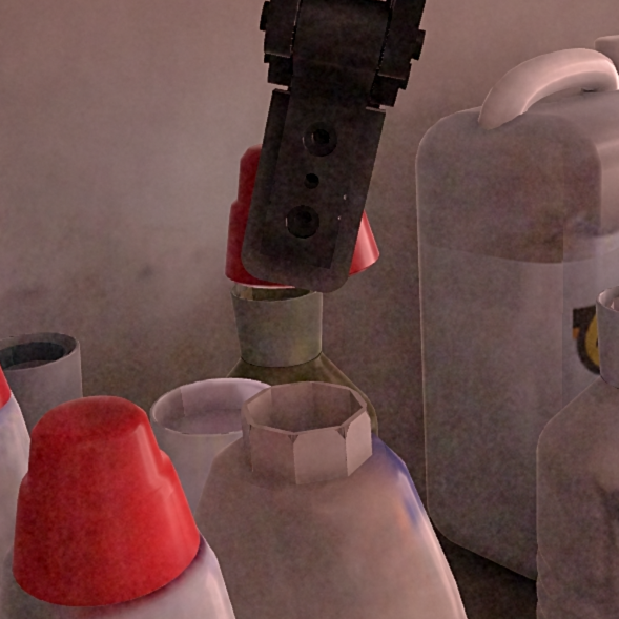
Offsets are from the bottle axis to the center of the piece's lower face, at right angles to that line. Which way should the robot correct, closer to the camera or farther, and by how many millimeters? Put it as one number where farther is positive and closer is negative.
-13.4 mm

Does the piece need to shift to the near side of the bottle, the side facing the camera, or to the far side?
near

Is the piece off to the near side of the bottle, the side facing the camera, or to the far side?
far

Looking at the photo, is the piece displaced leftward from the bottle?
No

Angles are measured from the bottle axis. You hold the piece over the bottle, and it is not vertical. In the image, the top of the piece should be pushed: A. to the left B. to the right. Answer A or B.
B

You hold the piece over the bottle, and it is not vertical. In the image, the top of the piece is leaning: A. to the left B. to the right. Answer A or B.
A

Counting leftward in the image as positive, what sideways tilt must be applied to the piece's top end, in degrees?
-3°
